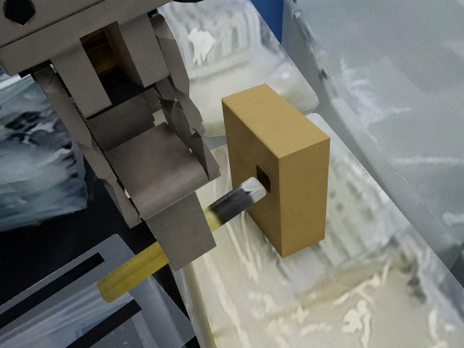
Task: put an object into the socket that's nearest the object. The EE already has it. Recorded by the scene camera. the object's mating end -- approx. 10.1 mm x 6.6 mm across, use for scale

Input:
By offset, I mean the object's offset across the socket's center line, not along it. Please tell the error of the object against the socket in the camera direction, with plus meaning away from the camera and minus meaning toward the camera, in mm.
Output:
-3 mm
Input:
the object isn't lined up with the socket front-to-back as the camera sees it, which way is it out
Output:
forward, toward the camera
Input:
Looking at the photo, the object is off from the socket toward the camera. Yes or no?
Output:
Yes
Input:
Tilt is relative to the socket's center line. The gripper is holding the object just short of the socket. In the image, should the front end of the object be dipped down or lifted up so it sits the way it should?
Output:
down
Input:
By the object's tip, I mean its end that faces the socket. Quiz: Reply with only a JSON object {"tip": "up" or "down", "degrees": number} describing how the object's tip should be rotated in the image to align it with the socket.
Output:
{"tip": "down", "degrees": 12}
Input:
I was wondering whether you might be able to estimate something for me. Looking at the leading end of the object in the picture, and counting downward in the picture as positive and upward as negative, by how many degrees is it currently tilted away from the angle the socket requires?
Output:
-12°
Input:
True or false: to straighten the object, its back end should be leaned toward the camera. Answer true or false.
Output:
true
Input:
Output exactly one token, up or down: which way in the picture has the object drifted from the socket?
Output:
down
